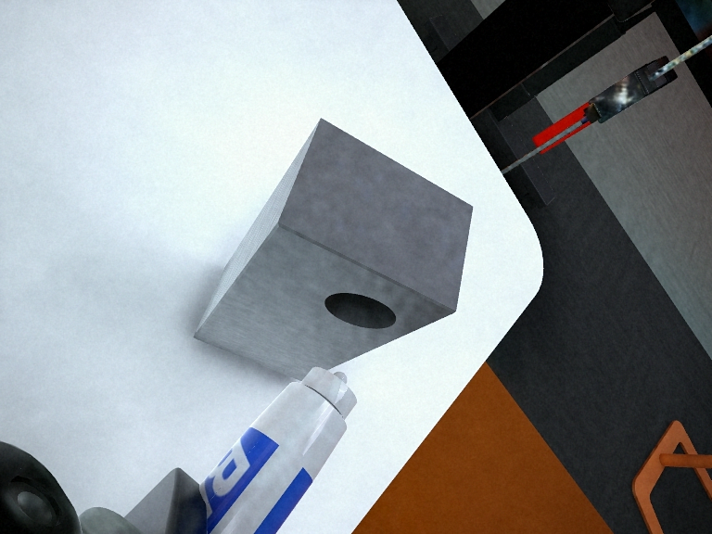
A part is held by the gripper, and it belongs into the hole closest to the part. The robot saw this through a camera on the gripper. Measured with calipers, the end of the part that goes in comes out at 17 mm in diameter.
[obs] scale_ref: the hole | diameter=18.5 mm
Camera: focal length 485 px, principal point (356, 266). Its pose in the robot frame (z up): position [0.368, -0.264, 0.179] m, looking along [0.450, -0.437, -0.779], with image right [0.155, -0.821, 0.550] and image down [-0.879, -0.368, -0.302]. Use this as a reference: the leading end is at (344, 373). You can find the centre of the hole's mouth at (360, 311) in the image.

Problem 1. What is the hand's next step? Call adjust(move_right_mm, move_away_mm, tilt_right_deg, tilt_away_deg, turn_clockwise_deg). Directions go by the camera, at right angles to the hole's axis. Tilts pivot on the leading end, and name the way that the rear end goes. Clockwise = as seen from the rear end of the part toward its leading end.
adjust(-0.2, 4.2, 22, 4, 0)
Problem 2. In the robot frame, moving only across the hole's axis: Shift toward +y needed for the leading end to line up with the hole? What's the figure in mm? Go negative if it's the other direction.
-1.8
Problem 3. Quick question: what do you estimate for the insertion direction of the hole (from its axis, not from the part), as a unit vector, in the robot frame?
[0.99, -0.11, 0.00]
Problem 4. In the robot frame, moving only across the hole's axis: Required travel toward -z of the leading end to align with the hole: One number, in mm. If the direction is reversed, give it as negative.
+3.8
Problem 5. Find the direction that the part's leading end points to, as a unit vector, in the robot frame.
[0.88, -0.46, 0.12]
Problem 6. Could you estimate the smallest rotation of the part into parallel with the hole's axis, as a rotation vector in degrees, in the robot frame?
[1, 7, 21]
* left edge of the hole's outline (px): (324, 301)
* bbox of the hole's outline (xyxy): [324, 293, 396, 328]
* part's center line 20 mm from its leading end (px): (286, 447)
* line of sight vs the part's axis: 70 degrees
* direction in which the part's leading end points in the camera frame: [0.58, -0.64, 0.50]
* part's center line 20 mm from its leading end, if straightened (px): (318, 465)
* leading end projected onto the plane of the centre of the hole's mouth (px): (362, 305)
